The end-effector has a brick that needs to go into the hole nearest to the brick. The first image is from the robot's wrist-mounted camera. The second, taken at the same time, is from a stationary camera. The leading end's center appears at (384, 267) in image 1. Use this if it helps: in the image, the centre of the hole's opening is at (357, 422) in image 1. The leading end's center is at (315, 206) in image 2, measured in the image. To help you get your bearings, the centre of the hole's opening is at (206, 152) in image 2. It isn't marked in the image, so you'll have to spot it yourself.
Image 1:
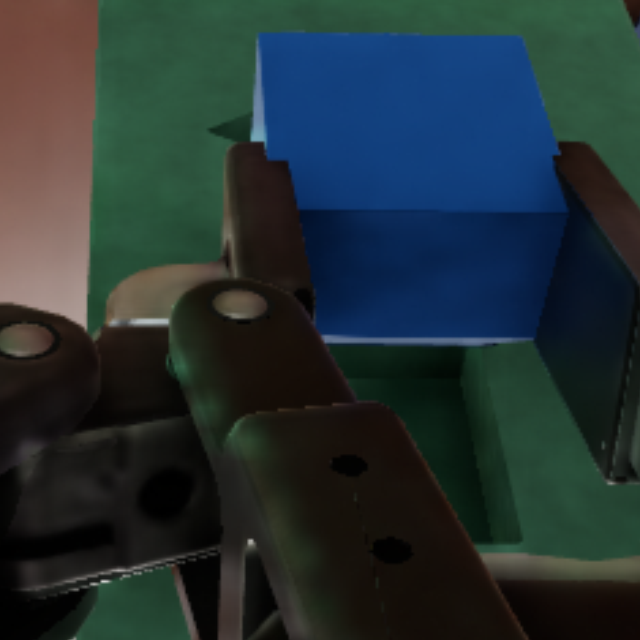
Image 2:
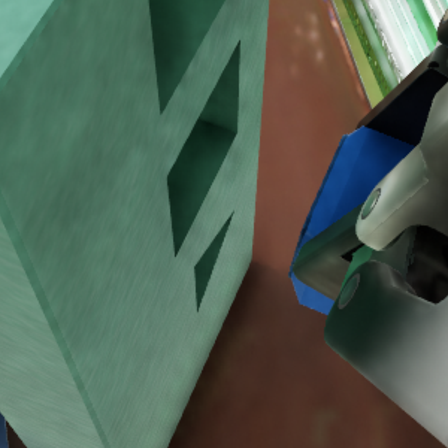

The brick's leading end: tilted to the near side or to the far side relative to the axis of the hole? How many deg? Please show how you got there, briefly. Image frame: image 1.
Leading end at (384, 267)
20 mm back along its center line: (402, 141)
If it were straight, that would be at (402, 147)
The difference has a component of 6.7 px to the far side
At about 5.89 px/mm, that's 6.7 / 5.89 = 1.1 mm
Its back end leans asin(1.1 / 20) = 3° that way, so its leading end points to the near side
Final answer: 3° to the near side
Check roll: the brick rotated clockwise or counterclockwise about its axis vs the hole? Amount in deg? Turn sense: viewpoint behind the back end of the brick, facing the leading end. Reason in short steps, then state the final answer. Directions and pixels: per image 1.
Across its leading end, its midline runs from (271, 265) to (496, 268)
Matched to the hole, that would run from (271, 267) to (496, 267)
So it's rolled about 1° clockwise
Final answer: 1° clockwise
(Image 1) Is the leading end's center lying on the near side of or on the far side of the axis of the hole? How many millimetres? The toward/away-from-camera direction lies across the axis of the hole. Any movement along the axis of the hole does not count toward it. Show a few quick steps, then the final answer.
Image 1: leading end at (384, 267), hole at (357, 422)
Image 2: leading end at (315, 206), hole at (206, 152)
Let g be the gap along the axis, d the offset away from image 1's camera, and s the offset to the right in image 1
s ≈ 0.4 mm
In image 1 it looks 18.9 mm out along the axis: 0.6 g + 0.8 d = 18.9
In image 2 it looks 26.2 mm out along the axis: 0.98 g + 0.16 d - 0.15 s = 26.2
Solving: g = 26.1 mm, d = 4.0 mm
Final answer: 4.0 mm to the far side
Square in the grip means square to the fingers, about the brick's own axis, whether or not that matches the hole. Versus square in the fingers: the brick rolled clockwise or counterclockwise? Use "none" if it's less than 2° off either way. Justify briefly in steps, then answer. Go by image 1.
Across its leading end, its midline runs from (271, 265) to (496, 268)
Square in the fingers, that would run from (271, 267) to (496, 267)
So it's rolled about 1° clockwise
Final answer: none
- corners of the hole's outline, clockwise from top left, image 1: (213, 316), (473, 314), (523, 543), (224, 546)
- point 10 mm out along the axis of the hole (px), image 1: (364, 374)
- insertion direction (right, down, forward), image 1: [0.00, 0.75, 0.66]
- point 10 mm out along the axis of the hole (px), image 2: (248, 167)
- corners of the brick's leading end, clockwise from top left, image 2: (347, 124), (327, 187), (284, 283), (301, 229)
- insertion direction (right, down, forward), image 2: [-0.93, -0.34, 0.10]
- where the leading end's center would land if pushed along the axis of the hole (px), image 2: (204, 165)
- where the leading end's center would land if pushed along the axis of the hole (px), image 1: (364, 400)
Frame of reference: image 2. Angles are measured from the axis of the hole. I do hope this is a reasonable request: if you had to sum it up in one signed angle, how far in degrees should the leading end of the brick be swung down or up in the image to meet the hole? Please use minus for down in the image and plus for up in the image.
-2°
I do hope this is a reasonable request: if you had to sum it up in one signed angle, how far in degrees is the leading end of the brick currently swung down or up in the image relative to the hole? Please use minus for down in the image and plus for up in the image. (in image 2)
+2°
